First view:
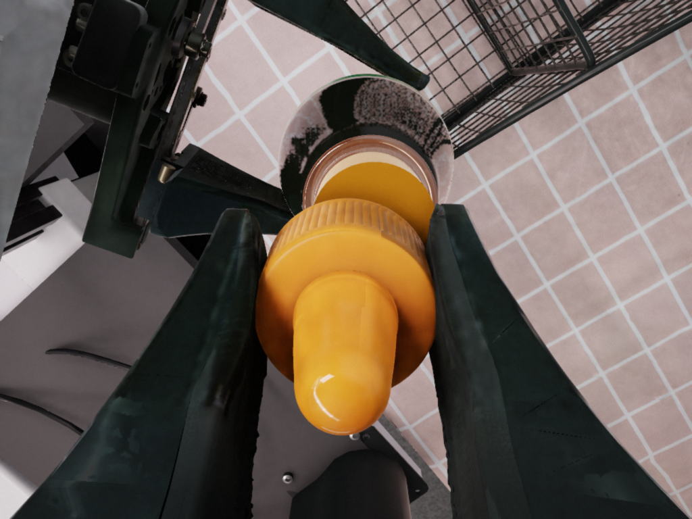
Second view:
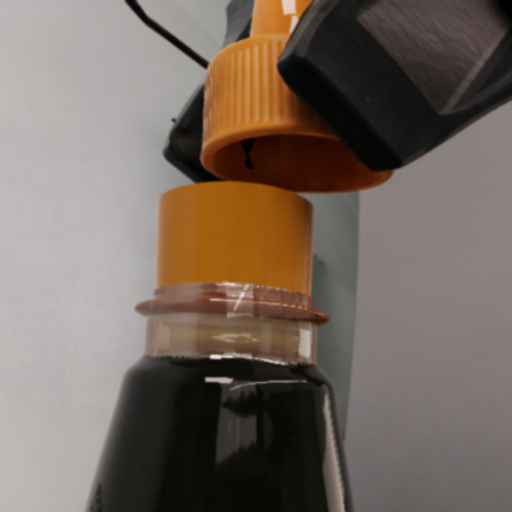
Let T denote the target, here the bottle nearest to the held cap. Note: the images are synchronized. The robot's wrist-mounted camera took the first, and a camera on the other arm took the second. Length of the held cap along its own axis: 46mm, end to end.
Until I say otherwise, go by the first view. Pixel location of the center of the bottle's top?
[373, 225]
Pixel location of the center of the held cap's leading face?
[347, 278]
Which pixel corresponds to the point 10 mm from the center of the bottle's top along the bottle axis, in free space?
[375, 238]
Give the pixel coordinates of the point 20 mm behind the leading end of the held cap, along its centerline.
[345, 319]
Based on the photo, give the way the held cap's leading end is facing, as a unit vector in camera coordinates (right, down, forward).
[0.02, -0.29, 0.96]
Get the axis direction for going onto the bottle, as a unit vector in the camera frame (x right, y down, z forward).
[0.02, -0.31, 0.95]
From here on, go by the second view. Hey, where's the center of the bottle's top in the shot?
[235, 205]
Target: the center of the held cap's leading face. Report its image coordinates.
[298, 167]
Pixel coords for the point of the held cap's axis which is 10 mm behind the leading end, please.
[297, 118]
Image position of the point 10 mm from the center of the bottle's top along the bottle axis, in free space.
[236, 154]
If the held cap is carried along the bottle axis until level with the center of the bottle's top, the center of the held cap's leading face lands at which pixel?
[297, 209]
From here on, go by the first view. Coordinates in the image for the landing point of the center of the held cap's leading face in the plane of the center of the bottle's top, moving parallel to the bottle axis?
[348, 265]
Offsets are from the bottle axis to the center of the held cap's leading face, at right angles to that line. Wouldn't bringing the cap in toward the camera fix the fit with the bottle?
Yes
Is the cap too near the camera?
No
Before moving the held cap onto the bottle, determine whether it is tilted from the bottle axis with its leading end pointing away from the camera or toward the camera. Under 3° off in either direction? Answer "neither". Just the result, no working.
neither
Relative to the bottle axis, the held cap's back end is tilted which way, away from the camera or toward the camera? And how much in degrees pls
1° toward
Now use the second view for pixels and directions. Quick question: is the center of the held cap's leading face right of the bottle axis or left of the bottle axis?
Right
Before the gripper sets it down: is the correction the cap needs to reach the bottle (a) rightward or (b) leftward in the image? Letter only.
b
